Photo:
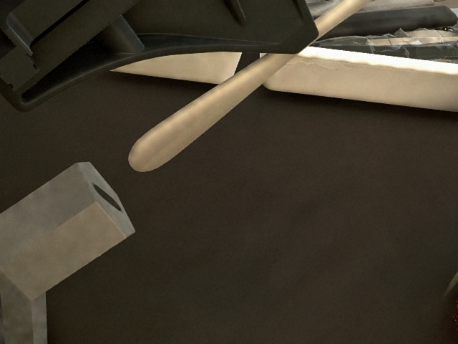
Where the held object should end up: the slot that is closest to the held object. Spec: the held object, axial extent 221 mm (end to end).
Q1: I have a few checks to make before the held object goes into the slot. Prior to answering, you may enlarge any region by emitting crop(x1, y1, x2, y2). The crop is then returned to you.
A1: crop(30, 70, 270, 310)
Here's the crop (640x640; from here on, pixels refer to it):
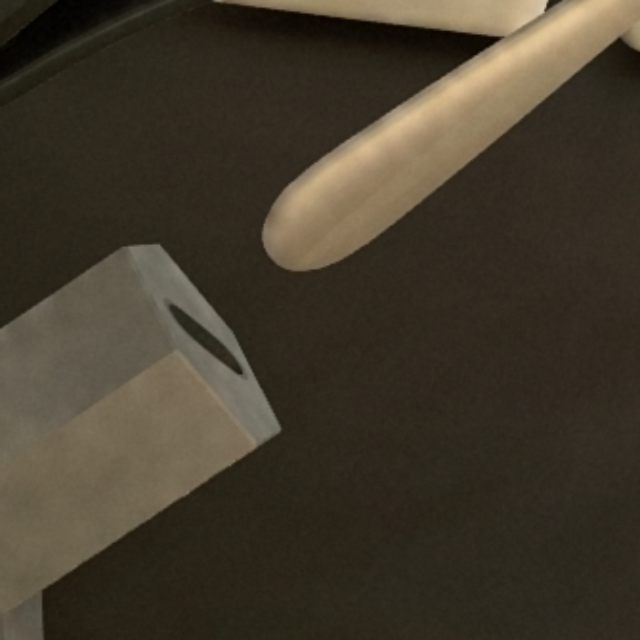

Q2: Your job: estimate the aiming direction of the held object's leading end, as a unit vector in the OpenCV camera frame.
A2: [-0.80, 0.59, -0.07]

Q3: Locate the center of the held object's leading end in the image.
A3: (270, 256)

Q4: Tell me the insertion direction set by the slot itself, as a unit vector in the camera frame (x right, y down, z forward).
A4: [-0.83, 0.55, 0.07]

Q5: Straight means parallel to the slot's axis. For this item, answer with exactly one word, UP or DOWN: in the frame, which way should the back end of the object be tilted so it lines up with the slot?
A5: DOWN

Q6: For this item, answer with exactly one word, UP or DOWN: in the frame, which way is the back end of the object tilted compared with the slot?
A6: UP

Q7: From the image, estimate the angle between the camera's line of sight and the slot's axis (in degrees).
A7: 78 degrees

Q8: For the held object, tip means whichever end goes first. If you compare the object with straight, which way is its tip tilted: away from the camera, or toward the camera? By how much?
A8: Toward the camera, 8 degrees

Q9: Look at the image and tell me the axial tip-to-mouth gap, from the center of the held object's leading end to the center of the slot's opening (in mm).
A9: 14.0 mm

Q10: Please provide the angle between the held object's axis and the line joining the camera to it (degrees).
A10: 89 degrees

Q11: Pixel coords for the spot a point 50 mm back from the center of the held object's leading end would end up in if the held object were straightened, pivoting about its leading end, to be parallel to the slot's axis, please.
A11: (564, 59)

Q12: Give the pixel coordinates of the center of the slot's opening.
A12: (206, 340)

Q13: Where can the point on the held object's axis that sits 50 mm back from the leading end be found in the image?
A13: (552, 49)
